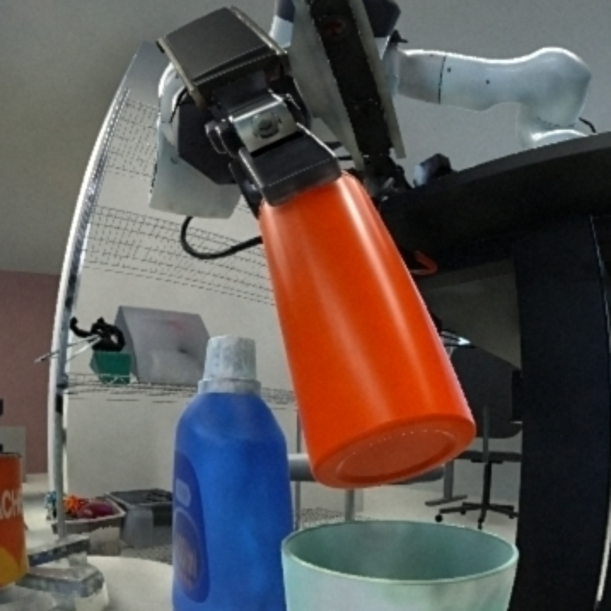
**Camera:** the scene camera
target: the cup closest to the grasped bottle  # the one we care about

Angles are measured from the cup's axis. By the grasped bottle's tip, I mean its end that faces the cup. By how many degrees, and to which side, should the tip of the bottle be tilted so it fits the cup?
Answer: 17° to the left
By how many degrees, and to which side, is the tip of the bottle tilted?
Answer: 17° to the right
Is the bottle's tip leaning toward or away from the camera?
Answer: It's leaning toward the camera.
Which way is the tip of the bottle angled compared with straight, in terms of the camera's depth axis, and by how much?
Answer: Toward the camera, 22°
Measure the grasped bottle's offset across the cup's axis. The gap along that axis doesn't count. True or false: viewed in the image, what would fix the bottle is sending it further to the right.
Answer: True
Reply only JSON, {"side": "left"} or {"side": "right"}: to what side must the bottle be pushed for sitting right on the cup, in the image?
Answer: {"side": "right"}
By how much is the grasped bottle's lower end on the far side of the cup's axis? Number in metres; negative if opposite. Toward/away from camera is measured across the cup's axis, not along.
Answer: 0.0018
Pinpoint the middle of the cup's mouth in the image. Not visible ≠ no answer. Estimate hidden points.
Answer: (400, 542)
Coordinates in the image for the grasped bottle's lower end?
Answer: (396, 460)
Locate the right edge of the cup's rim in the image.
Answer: (509, 545)
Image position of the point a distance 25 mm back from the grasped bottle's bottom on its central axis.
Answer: (365, 358)
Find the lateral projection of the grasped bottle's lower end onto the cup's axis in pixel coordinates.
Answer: (403, 460)
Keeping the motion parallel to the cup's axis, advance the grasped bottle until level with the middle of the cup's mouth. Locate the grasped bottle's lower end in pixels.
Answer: (393, 540)
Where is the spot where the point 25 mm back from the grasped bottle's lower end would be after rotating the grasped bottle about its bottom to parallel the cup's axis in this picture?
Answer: (397, 336)
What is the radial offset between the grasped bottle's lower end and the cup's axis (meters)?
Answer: 0.0023
